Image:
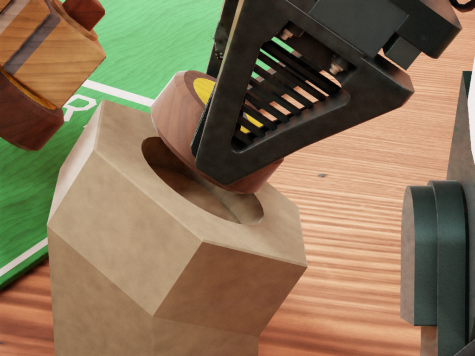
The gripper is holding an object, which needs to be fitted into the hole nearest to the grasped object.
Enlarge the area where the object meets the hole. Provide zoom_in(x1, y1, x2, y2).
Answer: zoom_in(80, 40, 310, 270)
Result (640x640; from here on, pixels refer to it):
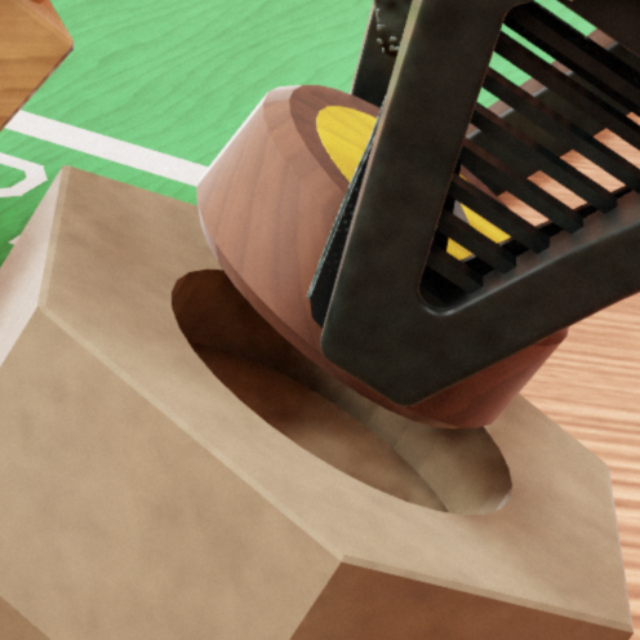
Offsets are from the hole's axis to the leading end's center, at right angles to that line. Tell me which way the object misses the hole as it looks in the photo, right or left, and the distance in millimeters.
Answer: Left, 6.3 millimeters
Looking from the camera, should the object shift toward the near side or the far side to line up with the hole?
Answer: Near side
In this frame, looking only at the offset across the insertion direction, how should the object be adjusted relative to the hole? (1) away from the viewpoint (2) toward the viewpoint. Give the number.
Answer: 2
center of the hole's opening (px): [343, 389]
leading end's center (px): [339, 309]
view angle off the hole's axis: 70°
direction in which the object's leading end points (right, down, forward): [-0.61, 0.73, 0.32]
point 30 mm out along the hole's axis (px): [462, 208]
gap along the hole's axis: 3.4 mm
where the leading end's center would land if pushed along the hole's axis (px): [326, 329]
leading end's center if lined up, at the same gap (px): [356, 369]
